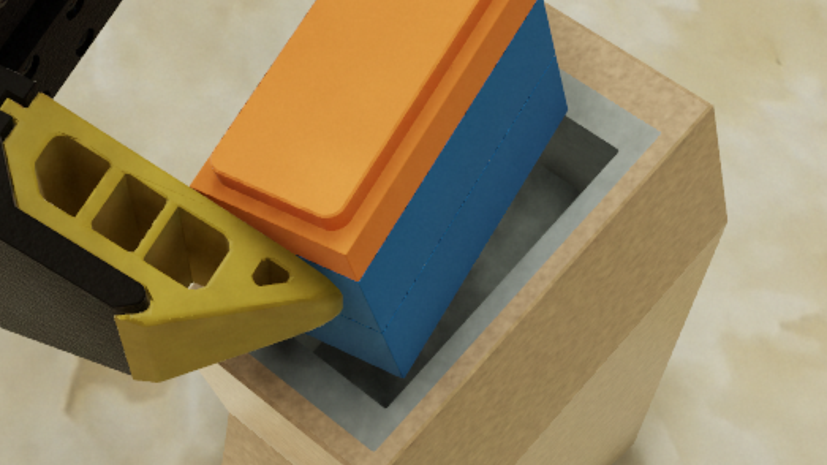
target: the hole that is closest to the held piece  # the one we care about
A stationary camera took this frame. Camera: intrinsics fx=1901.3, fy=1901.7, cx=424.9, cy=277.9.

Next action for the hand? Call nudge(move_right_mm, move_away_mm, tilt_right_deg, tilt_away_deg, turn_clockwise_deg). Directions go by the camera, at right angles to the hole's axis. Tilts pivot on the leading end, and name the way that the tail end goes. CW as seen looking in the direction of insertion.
nudge(2.0, -2.4, -1, 0, 12)
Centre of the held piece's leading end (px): (417, 210)
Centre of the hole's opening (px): (435, 227)
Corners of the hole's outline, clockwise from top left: (481, 61), (620, 150), (385, 409), (251, 305)
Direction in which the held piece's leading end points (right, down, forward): [0.19, 0.46, 0.87]
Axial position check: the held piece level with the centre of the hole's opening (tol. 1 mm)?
No
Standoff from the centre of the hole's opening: 4 mm
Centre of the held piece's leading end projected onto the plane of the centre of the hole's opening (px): (422, 221)
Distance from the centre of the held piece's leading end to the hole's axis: 3 mm
